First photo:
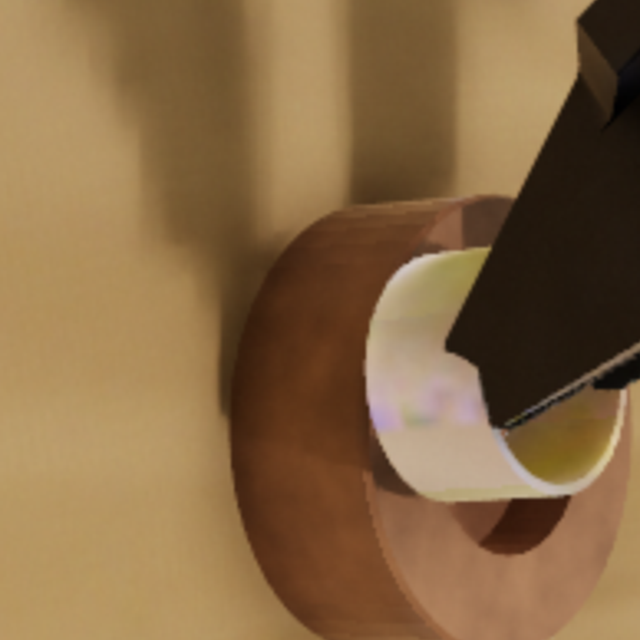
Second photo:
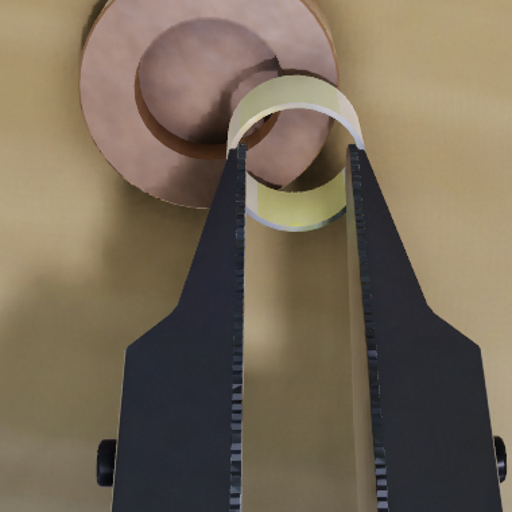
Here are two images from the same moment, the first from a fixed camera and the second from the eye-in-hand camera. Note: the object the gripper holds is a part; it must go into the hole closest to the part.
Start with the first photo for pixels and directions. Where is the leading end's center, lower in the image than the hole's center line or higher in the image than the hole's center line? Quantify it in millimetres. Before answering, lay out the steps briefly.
Leading end at [445, 377], hole at [510, 421]
Gap along the axis ≈ 3.4 mm
Pushed straight in, it lands at [411, 378]
Its miss has a component of 46.1 px up in the image
Scale that way ≈ 12.22 px/mm
Offset = 46.1 / 12.22 = 3.8 mm
So: higher, 3.8 mm

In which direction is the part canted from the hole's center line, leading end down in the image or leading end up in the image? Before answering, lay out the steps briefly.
Leading end at [445, 377]
10 mm back along its center line: [545, 367]
If it were straight, that would be at [547, 373]
The difference has a component of 6.4 px up in the image
At about 13.06 px/mm, that's 6.4 / 13.06 = 0.5 mm
Its rear end leans asin(0.5 / 10) = 3° that way, so its leading end points down in the image
So: down

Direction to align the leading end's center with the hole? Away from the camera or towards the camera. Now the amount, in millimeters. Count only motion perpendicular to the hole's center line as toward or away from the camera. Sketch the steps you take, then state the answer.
The first photo: leading end at [445, 377], hole at [510, 421]
The second photo: leading end at [294, 137], hole at [209, 89]
Let g be the gap along the axis, d the offset away from the first photo's camera, and s the offset downward in the first photo
s ≈ -3.8 mm
In the first photo it looks -5.2 mm out along the axis: 0.81 g + 0.58 d + 0.01 s = -5.2
In the second photo it looks 13.4 mm across the axis (right is positive): -1.0 d + 0.02 s = 13.4
Solving: g = 3.3 mm, d = -13.5 mm
So: away, 13.5 mm
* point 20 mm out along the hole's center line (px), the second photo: [201, 136]
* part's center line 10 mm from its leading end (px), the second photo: [296, 165]
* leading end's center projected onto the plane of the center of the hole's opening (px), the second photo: [293, 129]
